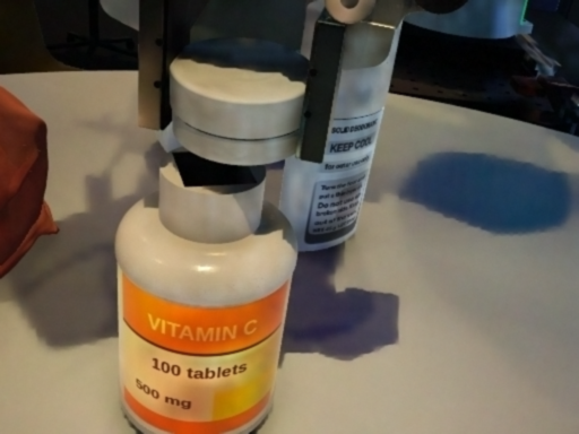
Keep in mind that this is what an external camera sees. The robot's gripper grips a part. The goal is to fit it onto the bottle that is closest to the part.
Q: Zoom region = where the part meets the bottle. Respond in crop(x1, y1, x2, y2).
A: crop(170, 50, 420, 300)
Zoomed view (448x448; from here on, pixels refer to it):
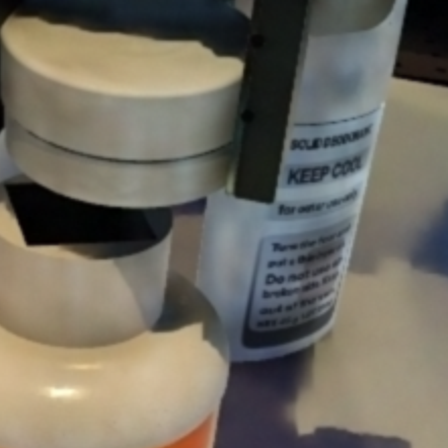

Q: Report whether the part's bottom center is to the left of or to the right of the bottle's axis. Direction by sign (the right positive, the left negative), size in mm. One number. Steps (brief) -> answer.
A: Bottom at (127, 140), bottle at (78, 211)
Gap along the axis ≈ 12.9 mm
Pushed straight on, it lands at (120, 211)
Its miss has a component of 41.5 px to the right
Scale that way ≈ 6.12 px/mm
Offset = 41.5 / 6.12 = 6.8 mm
=> 6.8

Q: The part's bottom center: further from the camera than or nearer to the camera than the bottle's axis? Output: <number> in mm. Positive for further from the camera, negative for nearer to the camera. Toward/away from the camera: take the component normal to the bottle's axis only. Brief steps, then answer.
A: Bottom at (127, 140), bottle at (78, 211)
Gap along the axis ≈ 12.9 mm
Pushed straight on, it lands at (120, 211)
Its miss has a component of 3.0 px further from the camera
Scale that way ≈ 2.89 px/mm
Offset = 3.0 / 2.89 = 1.0 mm
=> 1.0

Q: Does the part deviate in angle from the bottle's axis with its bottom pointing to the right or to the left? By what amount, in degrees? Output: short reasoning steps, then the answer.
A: Bottom at (127, 140)
10 mm back along its center line: (130, 84)
If it were straight, that would be at (132, 81)
The difference has a component of 1.9 px to the left
At about 6.51 px/mm, that's 1.9 / 6.51 = 0.3 mm
Its top leans asin(0.3 / 10) = 2° that way, so its bottom points to the right
=> 2° right

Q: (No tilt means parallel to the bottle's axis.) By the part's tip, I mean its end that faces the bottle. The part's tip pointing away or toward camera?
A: away

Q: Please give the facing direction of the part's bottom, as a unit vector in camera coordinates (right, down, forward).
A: [-0.10, 0.78, 0.61]

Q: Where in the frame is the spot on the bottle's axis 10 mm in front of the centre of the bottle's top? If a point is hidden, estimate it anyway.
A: (82, 155)
